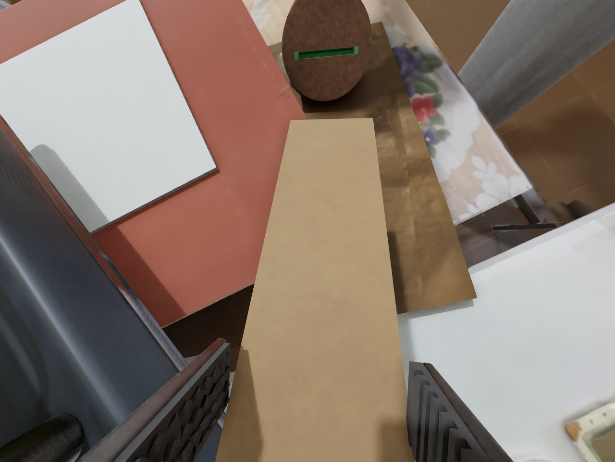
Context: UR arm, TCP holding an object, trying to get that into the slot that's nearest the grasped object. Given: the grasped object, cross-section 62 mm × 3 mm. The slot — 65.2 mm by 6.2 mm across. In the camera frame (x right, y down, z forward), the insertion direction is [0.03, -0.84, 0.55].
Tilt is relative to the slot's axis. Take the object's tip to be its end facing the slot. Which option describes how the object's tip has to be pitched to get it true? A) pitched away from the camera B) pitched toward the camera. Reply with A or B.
A
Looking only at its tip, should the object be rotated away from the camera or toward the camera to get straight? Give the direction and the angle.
Away from the camera, 3°
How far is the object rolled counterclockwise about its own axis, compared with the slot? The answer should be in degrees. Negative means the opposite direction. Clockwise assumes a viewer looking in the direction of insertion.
0
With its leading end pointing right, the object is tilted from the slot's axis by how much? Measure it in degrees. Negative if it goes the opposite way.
+4
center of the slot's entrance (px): (325, 53)
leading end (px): (330, 120)
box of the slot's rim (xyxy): [297, 46, 354, 58]
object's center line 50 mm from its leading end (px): (328, 167)
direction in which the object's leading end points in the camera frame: [0.09, -0.87, 0.49]
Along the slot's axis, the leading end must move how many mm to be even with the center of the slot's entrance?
Hard to tell from this far: about 143 to 175 mm. A closer look would help.
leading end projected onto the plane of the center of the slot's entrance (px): (326, 53)
